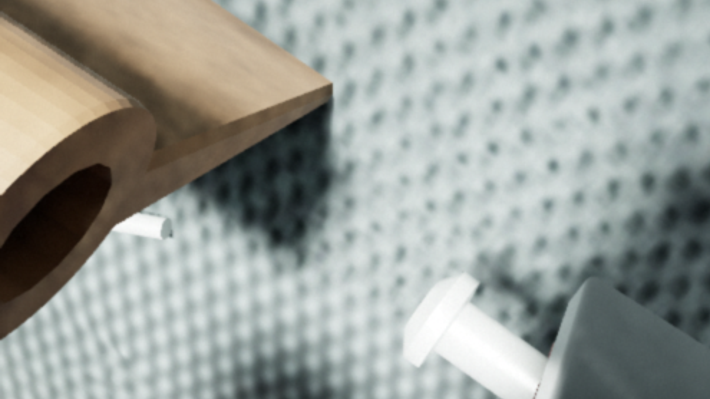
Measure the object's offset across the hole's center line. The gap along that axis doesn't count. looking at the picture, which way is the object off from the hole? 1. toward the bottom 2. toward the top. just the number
2
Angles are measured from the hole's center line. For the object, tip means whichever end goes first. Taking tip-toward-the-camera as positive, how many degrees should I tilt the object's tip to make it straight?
7 degrees
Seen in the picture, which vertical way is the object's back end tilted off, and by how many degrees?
Down, 3°
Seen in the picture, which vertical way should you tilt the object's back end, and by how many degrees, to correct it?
Up, 3°
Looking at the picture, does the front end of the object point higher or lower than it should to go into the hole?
higher
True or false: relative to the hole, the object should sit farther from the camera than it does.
False
